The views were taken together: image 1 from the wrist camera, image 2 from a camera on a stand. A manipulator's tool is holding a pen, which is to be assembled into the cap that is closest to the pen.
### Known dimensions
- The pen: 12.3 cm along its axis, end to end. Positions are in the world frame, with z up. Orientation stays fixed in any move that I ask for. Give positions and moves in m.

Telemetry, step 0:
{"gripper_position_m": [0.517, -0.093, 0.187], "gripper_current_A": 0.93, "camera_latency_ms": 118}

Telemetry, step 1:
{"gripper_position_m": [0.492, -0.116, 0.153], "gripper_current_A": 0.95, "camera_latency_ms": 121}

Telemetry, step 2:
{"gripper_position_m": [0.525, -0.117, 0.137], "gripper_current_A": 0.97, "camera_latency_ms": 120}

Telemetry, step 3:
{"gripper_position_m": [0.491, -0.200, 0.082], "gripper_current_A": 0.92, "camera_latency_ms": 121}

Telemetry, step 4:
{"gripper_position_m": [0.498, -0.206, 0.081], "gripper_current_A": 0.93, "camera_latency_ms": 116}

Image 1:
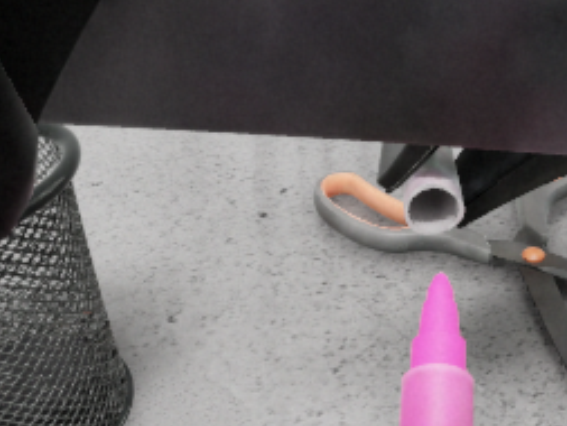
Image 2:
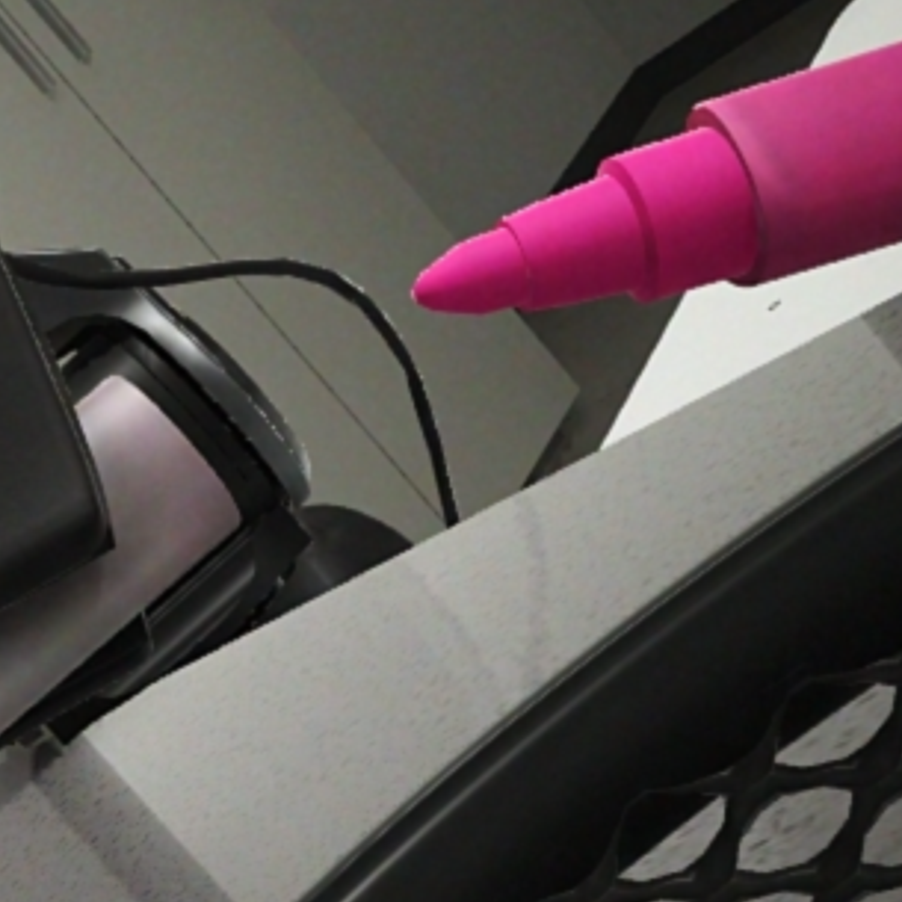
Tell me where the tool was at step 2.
[0.525, -0.117, 0.137]
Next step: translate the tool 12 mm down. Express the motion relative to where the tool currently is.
[0.000, 0.000, -0.012]
